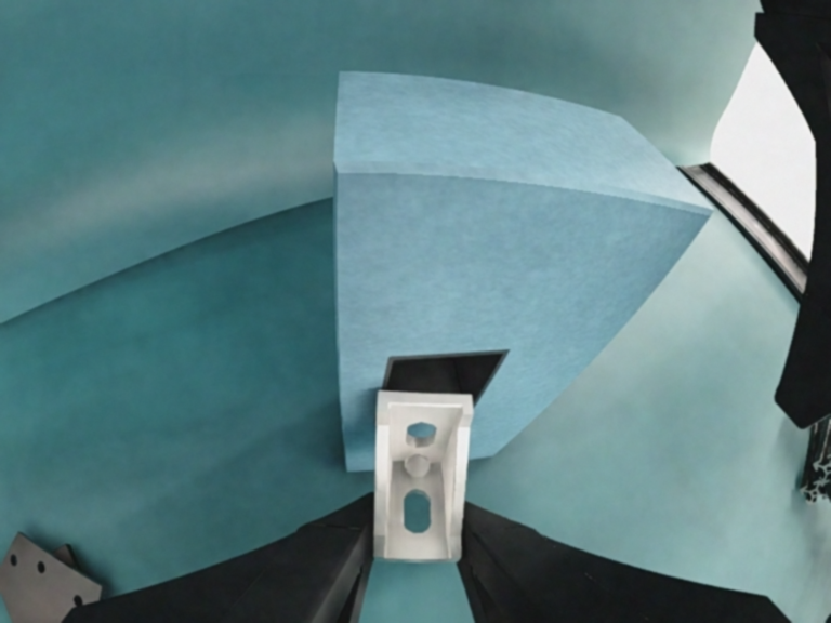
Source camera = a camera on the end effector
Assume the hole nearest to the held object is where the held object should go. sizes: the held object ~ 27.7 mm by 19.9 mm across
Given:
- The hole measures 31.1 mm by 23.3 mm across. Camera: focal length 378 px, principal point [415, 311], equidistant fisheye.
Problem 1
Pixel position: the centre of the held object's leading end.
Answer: [419, 429]

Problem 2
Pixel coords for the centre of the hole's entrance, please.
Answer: [435, 392]

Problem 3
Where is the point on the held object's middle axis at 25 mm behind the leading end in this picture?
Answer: [420, 536]

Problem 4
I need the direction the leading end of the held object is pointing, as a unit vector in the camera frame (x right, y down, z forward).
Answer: [0.00, -0.65, 0.76]

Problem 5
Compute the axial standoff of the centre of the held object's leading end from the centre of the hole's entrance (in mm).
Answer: 6.4 mm

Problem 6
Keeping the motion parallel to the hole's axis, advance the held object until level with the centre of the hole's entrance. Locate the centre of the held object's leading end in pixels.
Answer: [415, 403]

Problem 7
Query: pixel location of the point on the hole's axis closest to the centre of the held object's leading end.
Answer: [440, 418]

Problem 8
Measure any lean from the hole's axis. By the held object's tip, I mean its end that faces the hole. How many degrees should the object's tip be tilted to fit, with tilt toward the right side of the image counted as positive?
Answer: -7°

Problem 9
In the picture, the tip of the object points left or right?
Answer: right

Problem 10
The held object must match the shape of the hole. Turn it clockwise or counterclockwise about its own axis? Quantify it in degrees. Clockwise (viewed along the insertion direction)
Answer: Clockwise, 4°

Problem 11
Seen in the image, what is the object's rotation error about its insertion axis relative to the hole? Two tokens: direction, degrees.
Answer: anticlockwise 4

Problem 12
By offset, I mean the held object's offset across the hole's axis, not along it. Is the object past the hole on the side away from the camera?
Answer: Yes

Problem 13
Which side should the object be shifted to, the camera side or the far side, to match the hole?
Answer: The camera side, 4.4 mm.

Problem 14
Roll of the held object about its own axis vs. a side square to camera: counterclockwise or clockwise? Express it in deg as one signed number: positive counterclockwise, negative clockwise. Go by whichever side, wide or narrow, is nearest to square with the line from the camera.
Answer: -5

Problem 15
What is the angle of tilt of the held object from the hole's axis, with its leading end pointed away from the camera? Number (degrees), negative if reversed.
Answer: +13

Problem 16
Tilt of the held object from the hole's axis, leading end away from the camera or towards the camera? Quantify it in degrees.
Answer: Away, 13°

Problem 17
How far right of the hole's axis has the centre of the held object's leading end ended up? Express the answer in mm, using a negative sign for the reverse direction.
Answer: -4.8

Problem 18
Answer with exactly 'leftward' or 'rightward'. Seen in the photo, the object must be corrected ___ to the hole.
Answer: rightward
